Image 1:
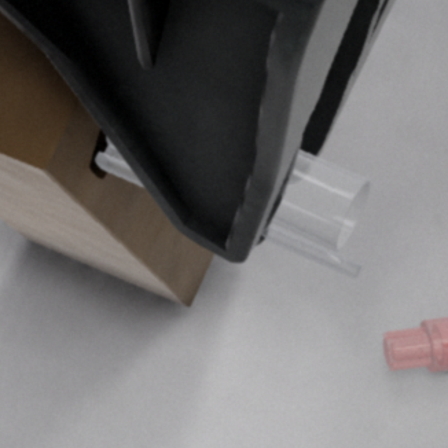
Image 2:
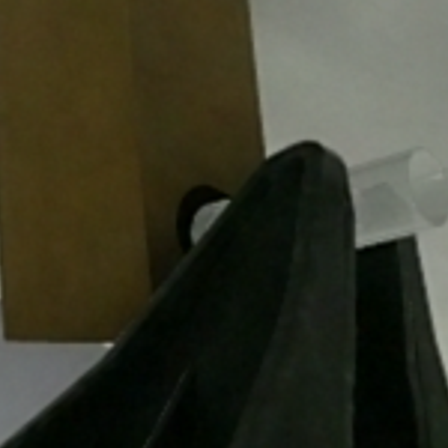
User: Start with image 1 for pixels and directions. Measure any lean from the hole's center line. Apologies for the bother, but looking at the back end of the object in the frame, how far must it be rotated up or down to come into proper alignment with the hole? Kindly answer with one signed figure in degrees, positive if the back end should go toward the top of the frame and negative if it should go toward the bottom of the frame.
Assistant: +4°

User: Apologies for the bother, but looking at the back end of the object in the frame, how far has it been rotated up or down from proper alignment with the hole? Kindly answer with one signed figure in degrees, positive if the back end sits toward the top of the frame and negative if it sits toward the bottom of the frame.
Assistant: -4°

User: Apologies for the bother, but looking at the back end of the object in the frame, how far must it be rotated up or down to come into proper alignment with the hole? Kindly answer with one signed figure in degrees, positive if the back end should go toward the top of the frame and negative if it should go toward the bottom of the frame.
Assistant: +4°

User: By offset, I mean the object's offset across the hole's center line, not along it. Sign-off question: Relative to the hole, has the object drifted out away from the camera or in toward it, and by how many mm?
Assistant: In toward the camera, 1.9 mm

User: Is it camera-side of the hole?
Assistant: Yes.

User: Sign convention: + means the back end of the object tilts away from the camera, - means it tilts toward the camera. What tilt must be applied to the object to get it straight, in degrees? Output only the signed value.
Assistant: -3

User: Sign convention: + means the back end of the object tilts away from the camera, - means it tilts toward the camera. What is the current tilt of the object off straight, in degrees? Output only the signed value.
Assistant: +3

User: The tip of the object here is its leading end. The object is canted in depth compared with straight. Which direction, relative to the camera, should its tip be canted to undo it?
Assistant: Away from the camera
